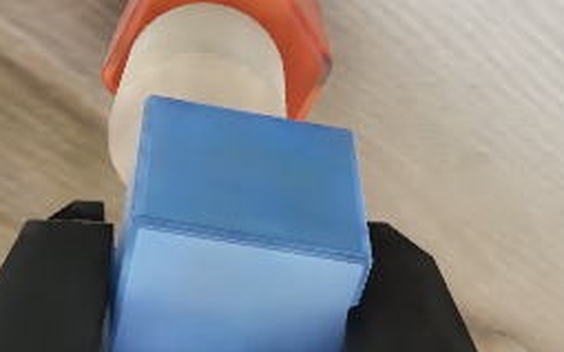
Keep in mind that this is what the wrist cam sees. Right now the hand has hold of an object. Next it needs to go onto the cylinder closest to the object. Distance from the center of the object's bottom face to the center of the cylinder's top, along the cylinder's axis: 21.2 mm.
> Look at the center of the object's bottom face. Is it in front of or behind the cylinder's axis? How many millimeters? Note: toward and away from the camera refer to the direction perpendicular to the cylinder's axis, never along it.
in front, 0.9 mm
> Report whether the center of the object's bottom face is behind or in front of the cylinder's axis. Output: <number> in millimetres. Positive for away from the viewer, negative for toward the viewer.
-0.9
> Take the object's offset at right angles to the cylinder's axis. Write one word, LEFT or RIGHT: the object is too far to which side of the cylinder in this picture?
RIGHT
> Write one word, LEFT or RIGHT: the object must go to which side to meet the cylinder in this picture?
LEFT
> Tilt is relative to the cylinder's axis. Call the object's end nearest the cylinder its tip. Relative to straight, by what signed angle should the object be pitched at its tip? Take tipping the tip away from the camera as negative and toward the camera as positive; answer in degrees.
-12°
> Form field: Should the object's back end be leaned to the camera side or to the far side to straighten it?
The back end should be leaned 12° to the camera side.
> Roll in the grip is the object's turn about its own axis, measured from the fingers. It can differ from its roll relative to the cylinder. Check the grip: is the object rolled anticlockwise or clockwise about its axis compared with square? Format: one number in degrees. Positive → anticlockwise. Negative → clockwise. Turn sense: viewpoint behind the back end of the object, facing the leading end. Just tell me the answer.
-9
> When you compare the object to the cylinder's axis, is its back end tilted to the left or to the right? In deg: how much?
right, 1°
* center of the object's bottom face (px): (231,189)
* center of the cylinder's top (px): (197,139)
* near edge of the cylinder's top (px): (202,52)
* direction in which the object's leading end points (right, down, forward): [0.00, -0.58, 0.81]
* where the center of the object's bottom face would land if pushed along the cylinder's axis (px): (232,136)
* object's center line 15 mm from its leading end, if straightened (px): (231,235)
